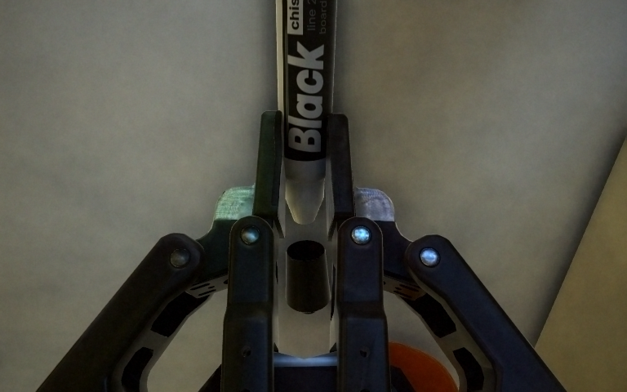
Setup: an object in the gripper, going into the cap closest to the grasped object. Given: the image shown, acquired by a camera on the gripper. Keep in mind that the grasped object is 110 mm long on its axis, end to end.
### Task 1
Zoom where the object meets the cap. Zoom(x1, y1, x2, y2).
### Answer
zoom(210, 60, 450, 300)
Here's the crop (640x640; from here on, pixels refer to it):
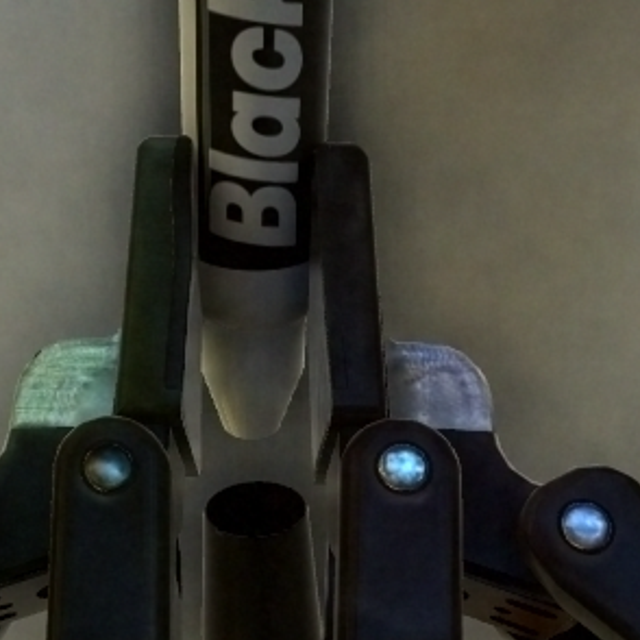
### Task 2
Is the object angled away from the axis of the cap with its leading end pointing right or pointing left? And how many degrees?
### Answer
3° left
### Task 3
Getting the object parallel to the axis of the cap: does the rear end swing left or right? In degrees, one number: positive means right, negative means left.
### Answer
-3
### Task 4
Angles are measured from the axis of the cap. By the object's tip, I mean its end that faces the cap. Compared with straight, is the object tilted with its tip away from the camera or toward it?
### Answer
It's tilted with its tip away from the camera.
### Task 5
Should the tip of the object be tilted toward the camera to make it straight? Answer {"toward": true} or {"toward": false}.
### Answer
{"toward": true}
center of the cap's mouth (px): [255, 508]
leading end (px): [251, 424]
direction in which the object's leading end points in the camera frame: [-0.02, 0.87, 0.49]
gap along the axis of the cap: 0.0145 m
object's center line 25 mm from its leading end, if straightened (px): [243, 259]
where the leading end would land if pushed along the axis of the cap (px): [255, 509]
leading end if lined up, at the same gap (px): [251, 422]
